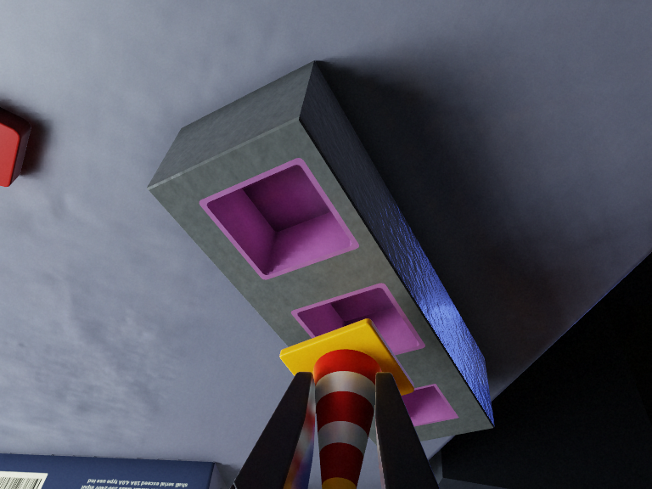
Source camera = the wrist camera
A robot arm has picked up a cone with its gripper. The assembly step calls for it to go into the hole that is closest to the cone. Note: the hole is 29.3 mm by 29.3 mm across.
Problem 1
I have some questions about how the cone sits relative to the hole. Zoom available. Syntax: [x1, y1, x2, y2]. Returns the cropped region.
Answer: [210, 89, 610, 489]
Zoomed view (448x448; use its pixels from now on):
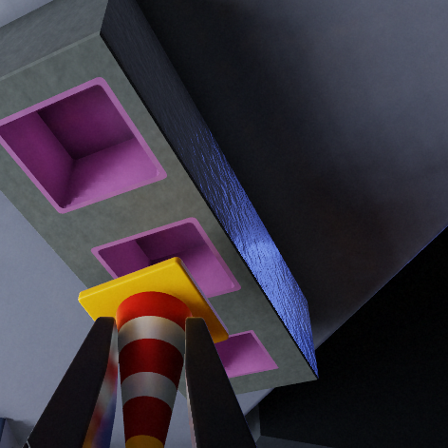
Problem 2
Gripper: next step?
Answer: Tilt the cone's back end 8 degrees away from the camera, pivoting on its leading end. Move the cone 2.5 mm right and 7.5 mm away from the camera. Then guide it straight in.
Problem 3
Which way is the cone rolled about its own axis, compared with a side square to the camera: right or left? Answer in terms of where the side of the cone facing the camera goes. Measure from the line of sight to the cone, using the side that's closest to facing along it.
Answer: Left
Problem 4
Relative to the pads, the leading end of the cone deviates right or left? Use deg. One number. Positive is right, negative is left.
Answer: 0
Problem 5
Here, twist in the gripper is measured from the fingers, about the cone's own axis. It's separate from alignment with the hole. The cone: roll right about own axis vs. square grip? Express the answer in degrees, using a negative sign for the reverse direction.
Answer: -25
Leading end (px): [154, 311]
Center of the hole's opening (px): [167, 269]
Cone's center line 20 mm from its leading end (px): [149, 378]
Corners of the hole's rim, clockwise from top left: [96, 251], [191, 221], [235, 287], [145, 310]
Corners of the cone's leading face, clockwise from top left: [77, 291], [178, 254], [230, 331], [133, 361]
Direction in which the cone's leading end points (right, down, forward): [0.09, -0.55, 0.83]
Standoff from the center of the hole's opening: 20.2 mm
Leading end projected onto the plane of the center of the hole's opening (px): [159, 250]
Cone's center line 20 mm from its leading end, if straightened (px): [148, 385]
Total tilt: 8 degrees
